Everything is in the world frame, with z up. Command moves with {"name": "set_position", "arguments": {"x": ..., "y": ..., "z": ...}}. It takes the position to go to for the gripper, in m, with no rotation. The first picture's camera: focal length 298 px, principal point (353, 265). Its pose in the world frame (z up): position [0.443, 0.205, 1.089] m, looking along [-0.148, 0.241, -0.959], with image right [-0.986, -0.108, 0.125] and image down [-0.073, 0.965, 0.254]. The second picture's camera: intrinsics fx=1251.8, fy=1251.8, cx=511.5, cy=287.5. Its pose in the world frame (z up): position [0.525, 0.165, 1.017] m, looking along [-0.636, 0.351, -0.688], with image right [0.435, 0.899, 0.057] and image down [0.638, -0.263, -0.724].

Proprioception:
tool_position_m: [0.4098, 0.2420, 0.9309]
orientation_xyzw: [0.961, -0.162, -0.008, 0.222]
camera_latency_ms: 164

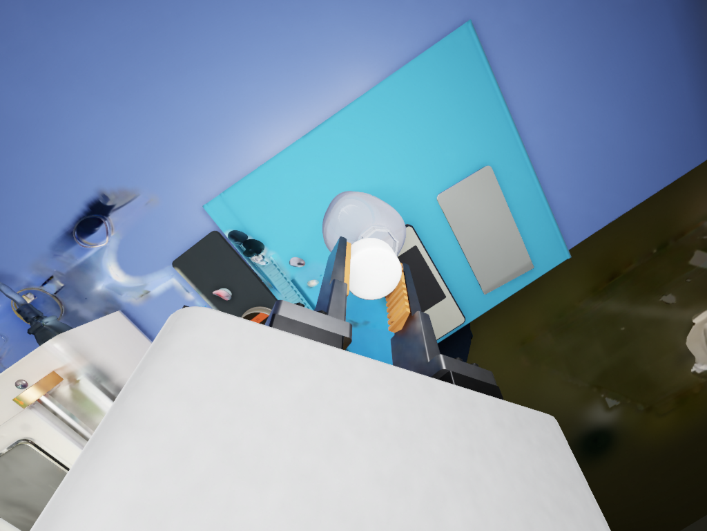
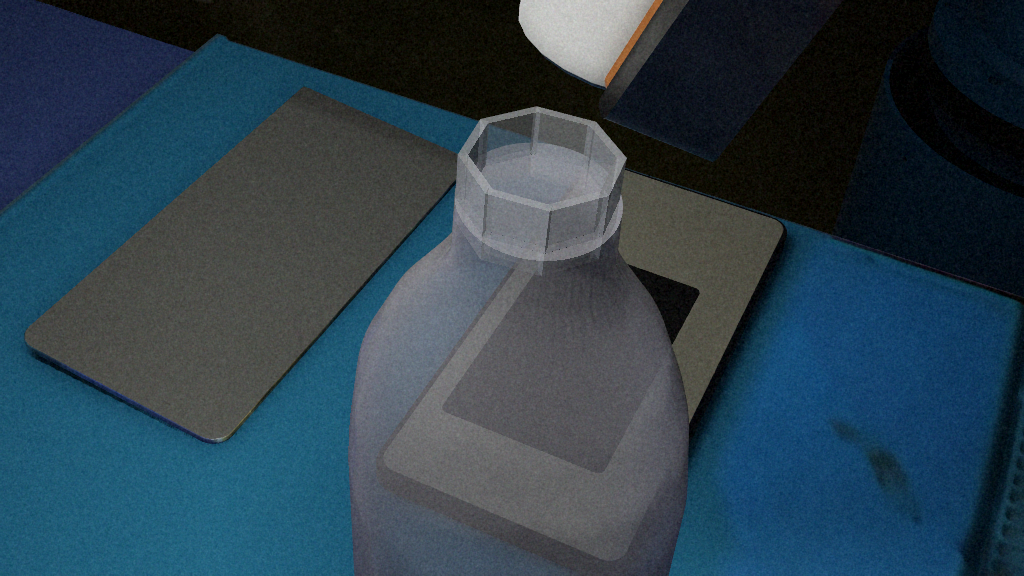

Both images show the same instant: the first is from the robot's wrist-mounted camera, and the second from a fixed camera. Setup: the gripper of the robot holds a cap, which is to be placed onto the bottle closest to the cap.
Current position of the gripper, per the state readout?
[0.4098, 0.2420, 0.9309]
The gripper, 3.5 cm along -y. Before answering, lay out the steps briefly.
Now at [0.4098, 0.2420, 0.9309]
Move by [0.0000, -0.0350, 0.0000]
x: 0.4098 + 0.0000 = 0.4098
y: 0.2420 - 0.0350 = 0.2070
z: 0.9309 + 0.0000 = 0.9309
=> {"name": "set_position", "arguments": {"x": 0.4098, "y": 0.2070, "z": 0.9309}}
